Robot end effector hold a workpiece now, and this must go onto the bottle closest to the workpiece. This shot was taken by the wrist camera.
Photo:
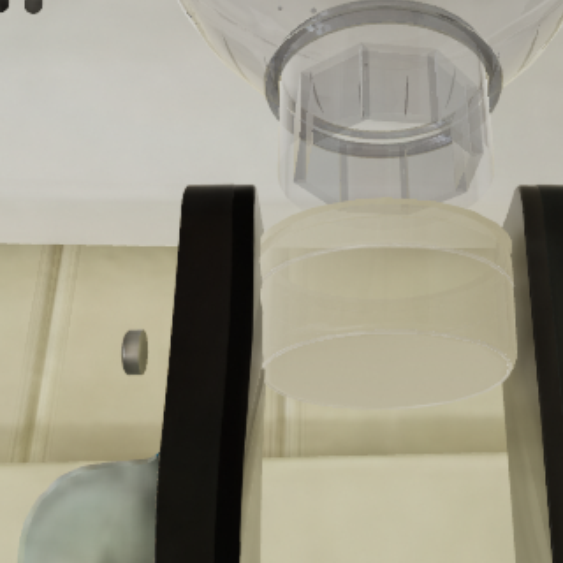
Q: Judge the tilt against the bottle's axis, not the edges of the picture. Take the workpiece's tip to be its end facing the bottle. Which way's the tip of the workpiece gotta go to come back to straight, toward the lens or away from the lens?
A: Away
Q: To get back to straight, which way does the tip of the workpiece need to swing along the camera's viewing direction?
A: Away from the camera
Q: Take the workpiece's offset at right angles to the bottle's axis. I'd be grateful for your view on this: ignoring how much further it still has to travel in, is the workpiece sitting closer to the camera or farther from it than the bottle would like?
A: closer
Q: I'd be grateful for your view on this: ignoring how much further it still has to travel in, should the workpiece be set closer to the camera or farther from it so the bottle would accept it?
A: farther
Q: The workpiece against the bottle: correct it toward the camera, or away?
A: away
